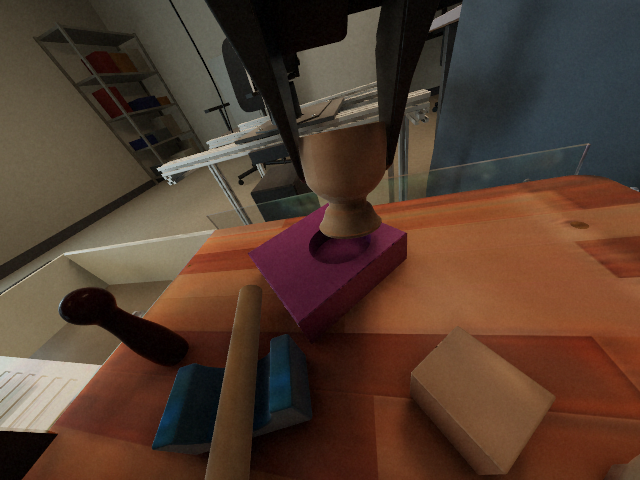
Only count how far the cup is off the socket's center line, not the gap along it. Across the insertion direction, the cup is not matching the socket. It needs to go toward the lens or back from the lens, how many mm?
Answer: Back from the lens, 3.6 mm.

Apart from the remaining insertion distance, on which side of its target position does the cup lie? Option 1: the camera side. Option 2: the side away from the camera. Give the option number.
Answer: 1

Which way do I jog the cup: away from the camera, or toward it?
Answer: away

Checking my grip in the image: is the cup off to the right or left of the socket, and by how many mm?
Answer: Right, 10.1 mm

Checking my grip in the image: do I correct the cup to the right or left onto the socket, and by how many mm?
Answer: Left, 10.1 mm

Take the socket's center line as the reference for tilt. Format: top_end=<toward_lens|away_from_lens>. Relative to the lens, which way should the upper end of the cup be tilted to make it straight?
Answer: top_end=toward_lens

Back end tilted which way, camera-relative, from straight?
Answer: Away from the camera.

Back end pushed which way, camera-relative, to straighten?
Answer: Toward the camera.

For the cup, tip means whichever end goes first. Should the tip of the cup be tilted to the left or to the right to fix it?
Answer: The tip should be tilted to the right.
